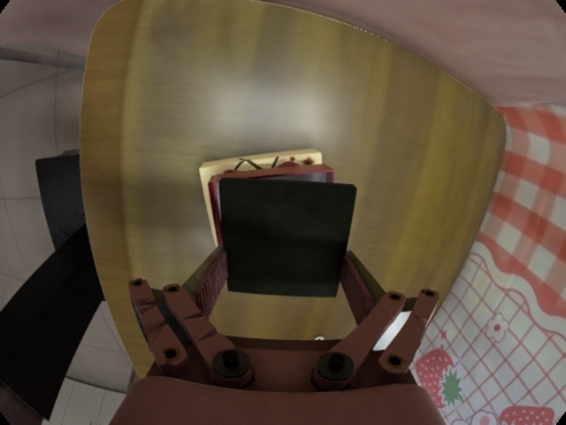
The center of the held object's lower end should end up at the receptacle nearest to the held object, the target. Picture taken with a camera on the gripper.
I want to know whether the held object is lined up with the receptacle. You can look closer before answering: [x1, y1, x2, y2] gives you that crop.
[170, 110, 390, 330]
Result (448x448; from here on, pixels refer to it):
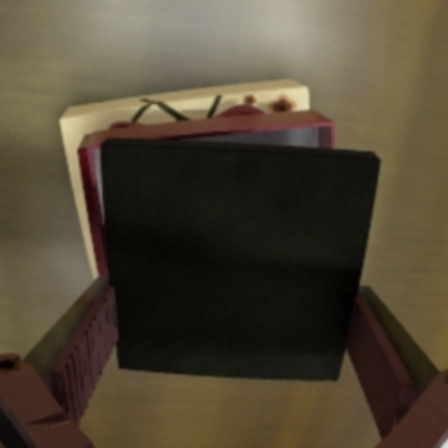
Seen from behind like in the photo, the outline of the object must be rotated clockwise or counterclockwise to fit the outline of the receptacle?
counterclockwise
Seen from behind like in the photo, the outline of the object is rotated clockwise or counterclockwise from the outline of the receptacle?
clockwise
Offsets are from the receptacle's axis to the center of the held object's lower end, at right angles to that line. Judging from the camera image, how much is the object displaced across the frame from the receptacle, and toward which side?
1.7 mm toward the right
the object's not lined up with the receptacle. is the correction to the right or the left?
to the left
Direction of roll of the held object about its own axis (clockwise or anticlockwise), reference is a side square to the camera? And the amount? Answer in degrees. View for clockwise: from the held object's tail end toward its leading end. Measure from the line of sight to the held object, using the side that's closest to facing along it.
0°
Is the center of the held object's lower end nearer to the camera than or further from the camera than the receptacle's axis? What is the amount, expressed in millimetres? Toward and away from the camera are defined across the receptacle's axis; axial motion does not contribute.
Nearer, 3.1 mm
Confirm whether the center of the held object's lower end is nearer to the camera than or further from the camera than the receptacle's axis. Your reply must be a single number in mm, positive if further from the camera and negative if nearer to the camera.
-3.1
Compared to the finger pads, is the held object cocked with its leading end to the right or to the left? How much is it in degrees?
Right, 1°
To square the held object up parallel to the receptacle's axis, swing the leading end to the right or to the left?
Left
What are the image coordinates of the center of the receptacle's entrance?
(222, 250)
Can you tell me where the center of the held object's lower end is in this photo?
(234, 267)
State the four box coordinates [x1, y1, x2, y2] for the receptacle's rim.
[90, 125, 331, 355]
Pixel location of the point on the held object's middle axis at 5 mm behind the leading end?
(233, 275)
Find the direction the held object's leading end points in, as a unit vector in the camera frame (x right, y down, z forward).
[0.04, -0.39, 0.92]
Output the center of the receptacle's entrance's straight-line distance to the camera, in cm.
16.9 cm
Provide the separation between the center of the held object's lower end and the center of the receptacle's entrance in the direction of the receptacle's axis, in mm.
18.5 mm
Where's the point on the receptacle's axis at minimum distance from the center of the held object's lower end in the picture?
(232, 277)
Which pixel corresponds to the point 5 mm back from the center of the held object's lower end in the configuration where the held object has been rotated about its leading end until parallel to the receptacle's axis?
(237, 275)
